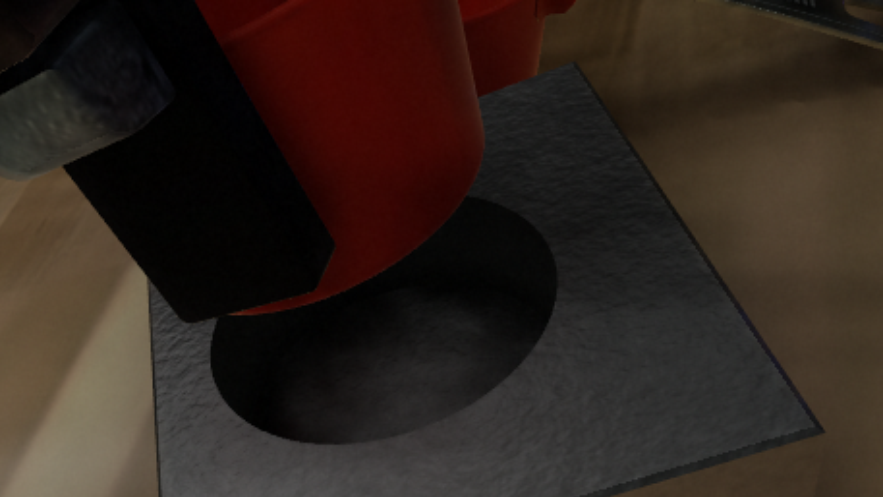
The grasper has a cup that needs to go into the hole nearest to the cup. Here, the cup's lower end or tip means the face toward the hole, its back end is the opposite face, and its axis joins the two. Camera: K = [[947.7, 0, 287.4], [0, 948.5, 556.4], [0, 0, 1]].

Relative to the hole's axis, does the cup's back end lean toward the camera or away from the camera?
Away

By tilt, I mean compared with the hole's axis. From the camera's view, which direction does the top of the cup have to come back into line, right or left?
Right

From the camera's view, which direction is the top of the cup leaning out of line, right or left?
Left

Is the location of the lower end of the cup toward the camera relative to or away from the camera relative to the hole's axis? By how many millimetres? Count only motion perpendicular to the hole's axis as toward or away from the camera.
Away, 11 mm

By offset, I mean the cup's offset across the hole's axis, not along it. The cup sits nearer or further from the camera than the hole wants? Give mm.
Further, 11 mm.
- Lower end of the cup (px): [317, 208]
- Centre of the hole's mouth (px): [374, 308]
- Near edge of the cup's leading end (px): [344, 299]
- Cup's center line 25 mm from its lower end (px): [249, 40]
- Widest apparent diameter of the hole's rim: 360 px
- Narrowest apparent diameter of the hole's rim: 230 px
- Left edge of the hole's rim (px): [210, 368]
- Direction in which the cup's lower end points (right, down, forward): [0.37, 0.60, 0.71]
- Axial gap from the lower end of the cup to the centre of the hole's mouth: 12 mm
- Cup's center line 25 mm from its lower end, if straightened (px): [260, 42]
